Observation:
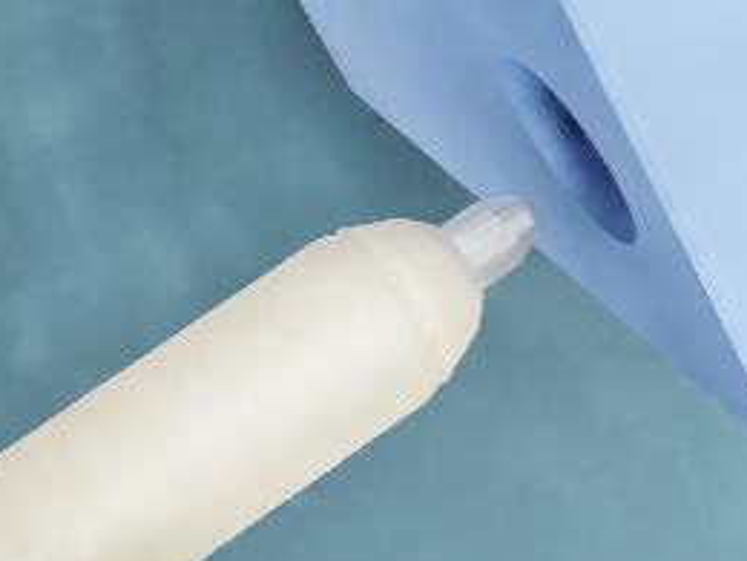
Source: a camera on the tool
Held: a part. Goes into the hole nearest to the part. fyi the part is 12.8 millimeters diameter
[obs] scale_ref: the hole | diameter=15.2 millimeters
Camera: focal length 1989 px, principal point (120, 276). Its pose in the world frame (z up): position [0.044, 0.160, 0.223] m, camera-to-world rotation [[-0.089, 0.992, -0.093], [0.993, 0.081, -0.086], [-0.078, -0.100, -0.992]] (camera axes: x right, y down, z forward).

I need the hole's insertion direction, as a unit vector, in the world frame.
[-0.63, 0.78, 0.00]
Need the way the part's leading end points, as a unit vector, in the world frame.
[-0.63, 0.75, -0.20]
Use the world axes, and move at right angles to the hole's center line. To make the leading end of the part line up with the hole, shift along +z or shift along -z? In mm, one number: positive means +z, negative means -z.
0
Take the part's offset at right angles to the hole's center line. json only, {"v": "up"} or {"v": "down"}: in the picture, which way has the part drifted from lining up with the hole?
{"v": "down"}
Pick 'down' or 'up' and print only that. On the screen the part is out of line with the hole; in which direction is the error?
down
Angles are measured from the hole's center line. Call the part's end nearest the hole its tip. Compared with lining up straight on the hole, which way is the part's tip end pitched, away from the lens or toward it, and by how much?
Away from the lens, 11°
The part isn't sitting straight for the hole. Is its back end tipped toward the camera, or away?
Toward
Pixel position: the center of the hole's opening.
(567, 150)
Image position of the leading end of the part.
(525, 213)
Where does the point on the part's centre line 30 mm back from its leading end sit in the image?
(160, 465)
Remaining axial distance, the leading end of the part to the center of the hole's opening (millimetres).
5 mm
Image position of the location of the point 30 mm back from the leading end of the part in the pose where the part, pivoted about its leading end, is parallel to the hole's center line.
(154, 464)
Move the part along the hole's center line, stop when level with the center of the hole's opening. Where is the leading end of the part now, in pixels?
(584, 174)
